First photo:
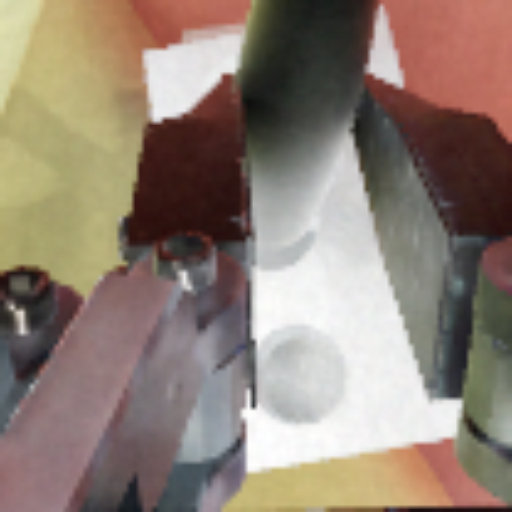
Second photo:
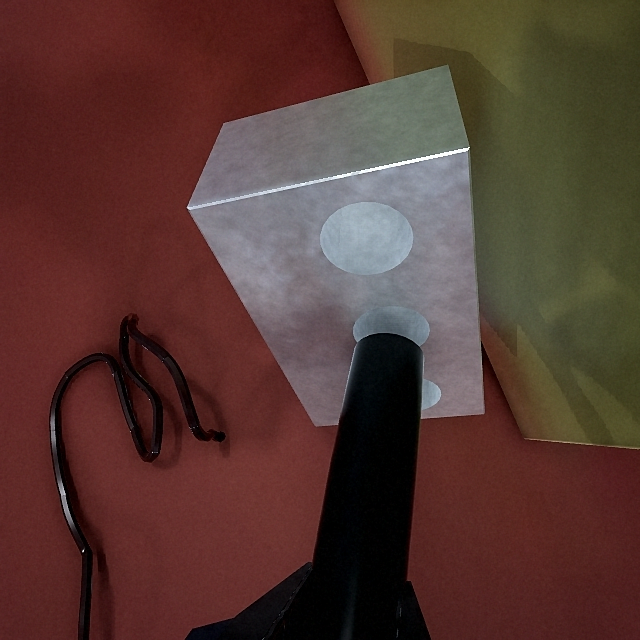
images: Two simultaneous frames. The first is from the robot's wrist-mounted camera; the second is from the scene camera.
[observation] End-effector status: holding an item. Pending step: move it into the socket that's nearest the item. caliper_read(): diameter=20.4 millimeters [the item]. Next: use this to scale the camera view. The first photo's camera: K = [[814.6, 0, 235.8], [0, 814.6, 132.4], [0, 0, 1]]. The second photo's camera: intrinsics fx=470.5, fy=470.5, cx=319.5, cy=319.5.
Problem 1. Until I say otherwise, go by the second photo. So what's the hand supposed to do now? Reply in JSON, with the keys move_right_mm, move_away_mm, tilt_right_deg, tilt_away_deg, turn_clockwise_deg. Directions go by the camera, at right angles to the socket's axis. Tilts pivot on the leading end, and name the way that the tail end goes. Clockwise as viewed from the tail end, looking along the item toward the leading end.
{"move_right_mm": 0.7, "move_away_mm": -3.0, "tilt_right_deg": 7, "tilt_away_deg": -2, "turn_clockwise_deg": 0}
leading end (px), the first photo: [271, 207]
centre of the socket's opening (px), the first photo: [270, 225]
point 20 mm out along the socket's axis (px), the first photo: [263, 204]
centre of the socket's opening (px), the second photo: [390, 332]
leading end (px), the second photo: [389, 352]
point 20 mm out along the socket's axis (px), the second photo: [392, 391]
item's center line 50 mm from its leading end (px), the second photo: [364, 538]
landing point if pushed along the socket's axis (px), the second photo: [388, 338]
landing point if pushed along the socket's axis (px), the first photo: [273, 212]
